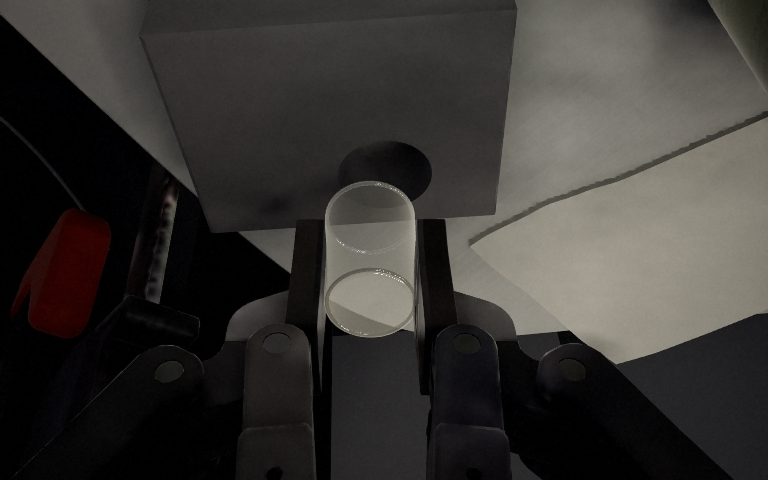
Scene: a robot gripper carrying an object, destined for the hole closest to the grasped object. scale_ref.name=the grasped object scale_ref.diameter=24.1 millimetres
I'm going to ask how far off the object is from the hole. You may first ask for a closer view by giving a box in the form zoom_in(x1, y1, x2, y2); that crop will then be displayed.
zoom_in(170, 140, 470, 440)
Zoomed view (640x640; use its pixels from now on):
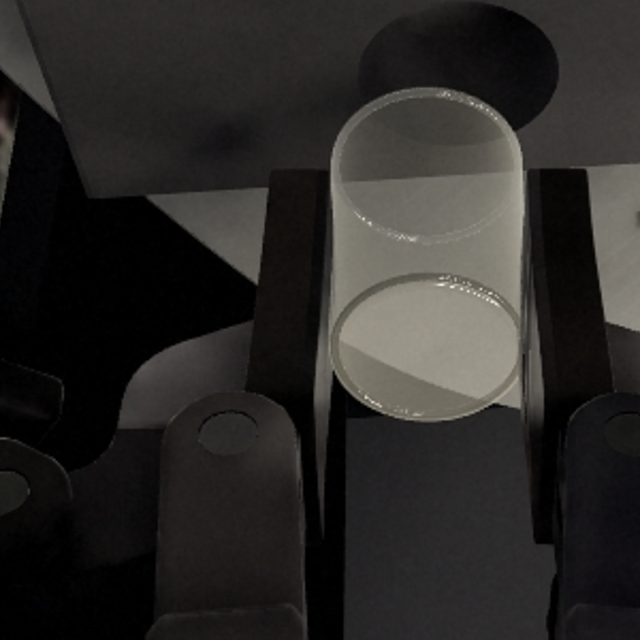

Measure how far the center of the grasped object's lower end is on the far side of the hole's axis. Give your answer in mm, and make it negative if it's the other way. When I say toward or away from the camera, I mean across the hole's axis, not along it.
8.8

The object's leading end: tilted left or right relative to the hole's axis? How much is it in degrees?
Right, 0.6 degrees

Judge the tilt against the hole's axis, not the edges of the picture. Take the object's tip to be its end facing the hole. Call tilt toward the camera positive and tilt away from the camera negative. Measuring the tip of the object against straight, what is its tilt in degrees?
-11.5°

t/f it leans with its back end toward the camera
true

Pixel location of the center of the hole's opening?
(458,77)

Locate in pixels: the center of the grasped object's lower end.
(426,166)

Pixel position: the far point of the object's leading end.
(431,240)

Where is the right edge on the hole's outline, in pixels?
(559,72)

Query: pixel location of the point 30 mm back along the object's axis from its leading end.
(429,328)

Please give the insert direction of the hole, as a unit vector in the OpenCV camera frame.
[-0.04, -0.76, 0.64]

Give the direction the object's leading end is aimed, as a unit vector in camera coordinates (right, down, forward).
[-0.03, -0.62, 0.78]

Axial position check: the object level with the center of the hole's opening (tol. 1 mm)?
No

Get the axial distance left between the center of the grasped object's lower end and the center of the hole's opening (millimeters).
6.7 mm

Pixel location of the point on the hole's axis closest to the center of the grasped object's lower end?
(460,116)

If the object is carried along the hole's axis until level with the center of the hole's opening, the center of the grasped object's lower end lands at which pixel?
(425,127)
